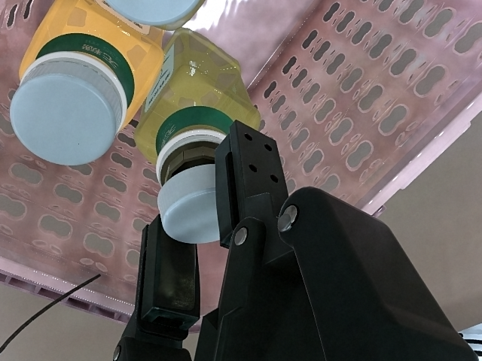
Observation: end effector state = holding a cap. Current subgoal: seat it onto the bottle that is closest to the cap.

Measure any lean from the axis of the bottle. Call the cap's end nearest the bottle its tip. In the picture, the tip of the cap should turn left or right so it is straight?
right
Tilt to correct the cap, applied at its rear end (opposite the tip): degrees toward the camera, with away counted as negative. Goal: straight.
19°
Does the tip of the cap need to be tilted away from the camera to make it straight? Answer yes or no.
yes
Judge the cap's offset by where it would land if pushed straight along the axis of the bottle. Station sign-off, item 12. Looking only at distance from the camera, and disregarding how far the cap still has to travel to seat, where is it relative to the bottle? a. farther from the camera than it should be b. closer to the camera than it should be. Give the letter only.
b
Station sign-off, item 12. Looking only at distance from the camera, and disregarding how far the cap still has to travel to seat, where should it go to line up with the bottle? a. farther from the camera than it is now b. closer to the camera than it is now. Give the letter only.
a
